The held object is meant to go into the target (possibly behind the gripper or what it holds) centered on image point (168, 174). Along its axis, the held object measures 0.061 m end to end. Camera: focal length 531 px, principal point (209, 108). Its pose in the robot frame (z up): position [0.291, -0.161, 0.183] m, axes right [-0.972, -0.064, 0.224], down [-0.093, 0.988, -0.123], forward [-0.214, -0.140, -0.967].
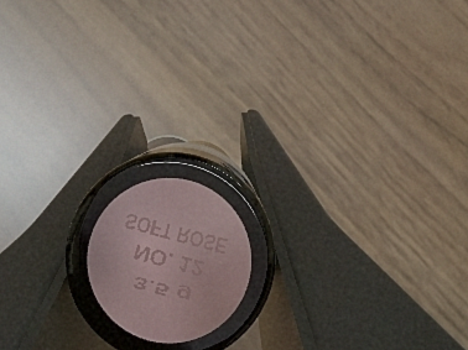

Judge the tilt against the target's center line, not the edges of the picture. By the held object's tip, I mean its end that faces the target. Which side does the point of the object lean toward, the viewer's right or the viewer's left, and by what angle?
The viewer's right, 14°

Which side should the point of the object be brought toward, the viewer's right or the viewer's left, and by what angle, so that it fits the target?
The viewer's left, 14°

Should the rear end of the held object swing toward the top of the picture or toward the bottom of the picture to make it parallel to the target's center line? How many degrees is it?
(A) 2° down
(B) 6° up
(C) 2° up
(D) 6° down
B

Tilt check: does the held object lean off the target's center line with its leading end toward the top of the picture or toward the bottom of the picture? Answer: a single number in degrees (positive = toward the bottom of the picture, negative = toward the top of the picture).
-6

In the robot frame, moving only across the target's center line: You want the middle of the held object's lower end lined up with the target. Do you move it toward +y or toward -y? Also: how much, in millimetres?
-y, 0.9 mm

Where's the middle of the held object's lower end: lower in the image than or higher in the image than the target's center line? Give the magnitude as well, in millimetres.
lower, 1.1 mm

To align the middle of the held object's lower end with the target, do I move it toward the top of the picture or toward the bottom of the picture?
up

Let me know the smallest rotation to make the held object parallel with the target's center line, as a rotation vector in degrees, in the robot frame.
[7, -13, 0]

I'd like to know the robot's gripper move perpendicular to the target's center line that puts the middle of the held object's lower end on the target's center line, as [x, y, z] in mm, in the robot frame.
[2.7, -0.9, 0.0]

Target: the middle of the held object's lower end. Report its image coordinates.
(196, 180)

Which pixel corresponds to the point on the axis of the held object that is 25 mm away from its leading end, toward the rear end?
(190, 198)

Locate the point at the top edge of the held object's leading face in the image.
(196, 140)

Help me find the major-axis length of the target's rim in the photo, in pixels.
76 px

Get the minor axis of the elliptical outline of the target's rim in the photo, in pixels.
74 px

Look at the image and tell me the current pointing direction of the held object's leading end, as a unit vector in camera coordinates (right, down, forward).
[0.02, 0.02, 1.00]

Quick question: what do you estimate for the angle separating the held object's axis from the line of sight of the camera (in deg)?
7°

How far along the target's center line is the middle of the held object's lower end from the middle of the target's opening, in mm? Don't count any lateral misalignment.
Unclear when looking along the axis: roughly 16 to 30 mm. A look from the side would help.

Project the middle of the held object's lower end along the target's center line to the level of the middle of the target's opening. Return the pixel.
(179, 179)

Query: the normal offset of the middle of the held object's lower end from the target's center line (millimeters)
2.9 mm
